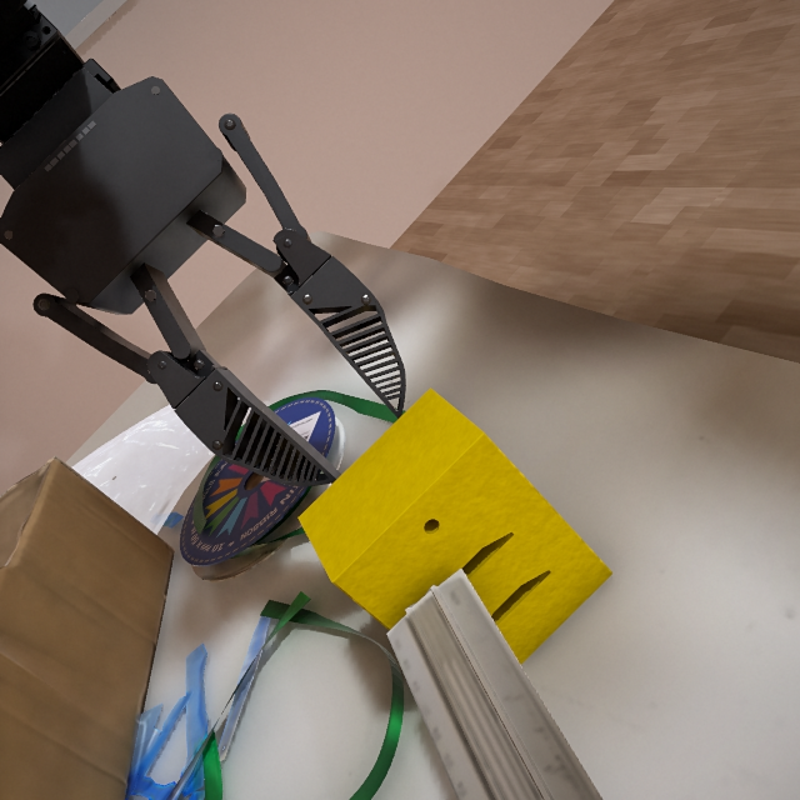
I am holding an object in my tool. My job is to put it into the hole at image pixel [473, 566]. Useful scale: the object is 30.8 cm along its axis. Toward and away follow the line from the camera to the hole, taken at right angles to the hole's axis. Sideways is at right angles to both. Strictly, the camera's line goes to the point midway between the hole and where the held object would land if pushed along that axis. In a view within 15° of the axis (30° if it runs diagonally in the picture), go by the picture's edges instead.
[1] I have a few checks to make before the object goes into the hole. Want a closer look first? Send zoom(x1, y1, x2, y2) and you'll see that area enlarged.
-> zoom(240, 420, 620, 800)
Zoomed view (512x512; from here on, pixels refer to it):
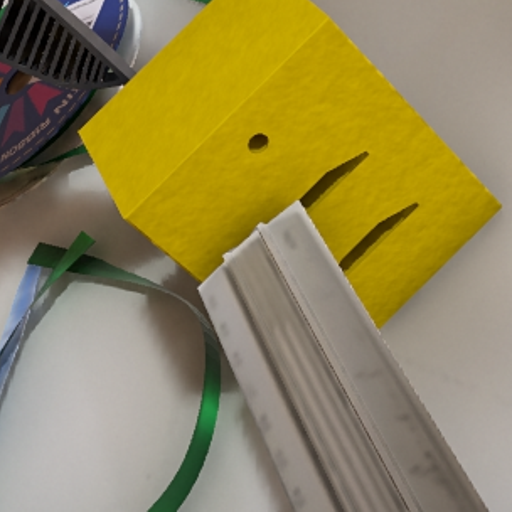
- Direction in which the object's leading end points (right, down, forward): [-0.28, -0.39, 0.88]
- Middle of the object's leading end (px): (245, 242)
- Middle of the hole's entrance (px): (314, 196)

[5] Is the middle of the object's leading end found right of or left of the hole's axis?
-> Left

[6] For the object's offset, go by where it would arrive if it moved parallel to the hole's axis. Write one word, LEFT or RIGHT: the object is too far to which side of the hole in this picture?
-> LEFT
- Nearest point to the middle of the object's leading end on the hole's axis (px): (323, 208)

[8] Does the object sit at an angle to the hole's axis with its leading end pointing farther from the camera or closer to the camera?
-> Closer

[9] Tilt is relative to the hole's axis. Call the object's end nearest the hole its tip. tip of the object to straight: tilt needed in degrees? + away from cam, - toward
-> +2°
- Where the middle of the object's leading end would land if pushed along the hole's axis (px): (237, 230)
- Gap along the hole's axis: 5.5 mm
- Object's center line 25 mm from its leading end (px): (280, 310)
